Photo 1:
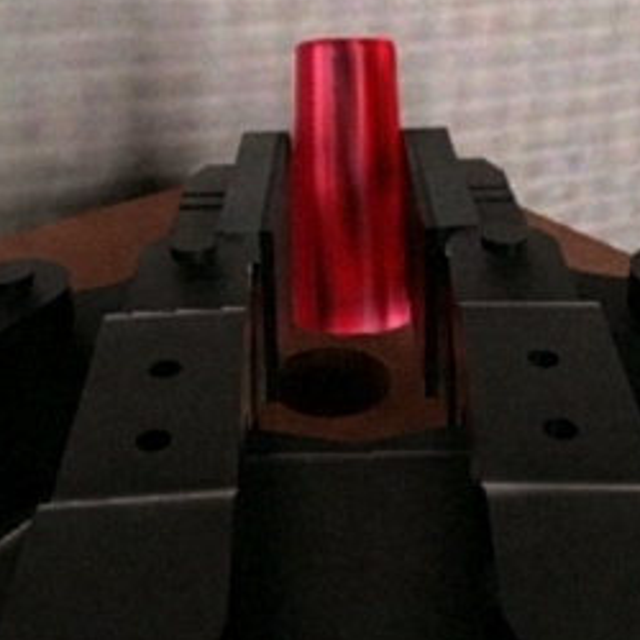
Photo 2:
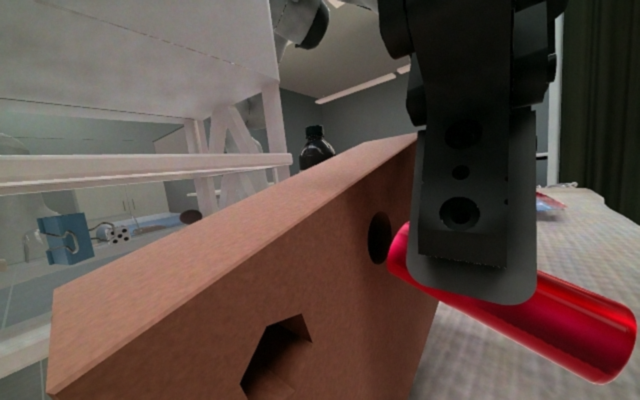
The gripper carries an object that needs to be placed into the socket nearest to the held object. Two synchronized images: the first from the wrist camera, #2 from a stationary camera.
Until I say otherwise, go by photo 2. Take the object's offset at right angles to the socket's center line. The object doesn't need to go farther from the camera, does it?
Yes, it does.
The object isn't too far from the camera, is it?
No, it isn't.
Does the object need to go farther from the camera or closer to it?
Farther from the camera, by 3.2 mm.
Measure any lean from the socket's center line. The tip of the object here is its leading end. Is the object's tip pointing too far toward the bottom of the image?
No
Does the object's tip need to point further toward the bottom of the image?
Yes
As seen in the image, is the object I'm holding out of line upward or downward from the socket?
downward
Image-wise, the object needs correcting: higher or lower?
Higher
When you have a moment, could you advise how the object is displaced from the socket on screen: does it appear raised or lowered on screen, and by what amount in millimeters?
Lowered, 2.0 mm
